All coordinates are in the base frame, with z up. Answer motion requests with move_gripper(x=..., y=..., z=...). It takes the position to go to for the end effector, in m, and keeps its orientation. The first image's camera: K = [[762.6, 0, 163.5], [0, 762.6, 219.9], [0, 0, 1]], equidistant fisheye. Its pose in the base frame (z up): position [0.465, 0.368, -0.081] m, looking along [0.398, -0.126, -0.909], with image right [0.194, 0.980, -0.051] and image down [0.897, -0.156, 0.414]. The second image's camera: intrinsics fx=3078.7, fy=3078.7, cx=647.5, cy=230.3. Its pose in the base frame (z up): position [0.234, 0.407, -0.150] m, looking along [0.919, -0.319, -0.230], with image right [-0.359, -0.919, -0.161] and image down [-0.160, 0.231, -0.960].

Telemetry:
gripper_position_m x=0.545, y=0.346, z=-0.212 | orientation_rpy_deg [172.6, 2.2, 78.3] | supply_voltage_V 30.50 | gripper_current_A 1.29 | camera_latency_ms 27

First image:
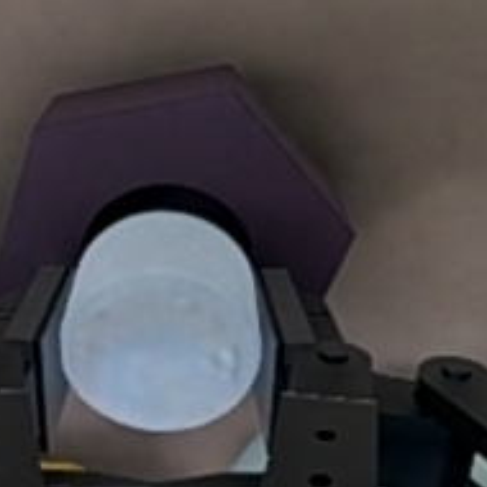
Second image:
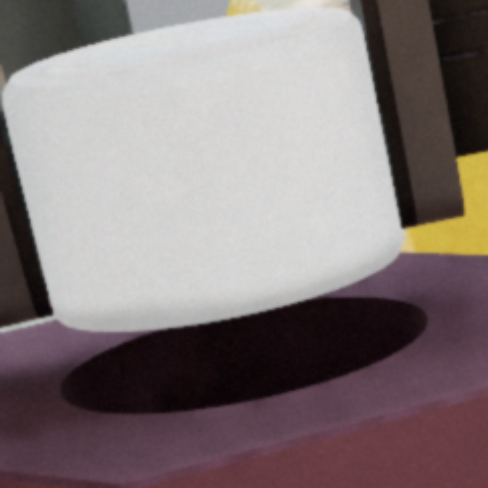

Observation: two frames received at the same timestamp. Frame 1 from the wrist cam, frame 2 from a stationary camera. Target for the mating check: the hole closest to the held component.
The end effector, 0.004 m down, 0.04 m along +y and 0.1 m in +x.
move_gripper(x=0.645, y=0.386, z=-0.216)
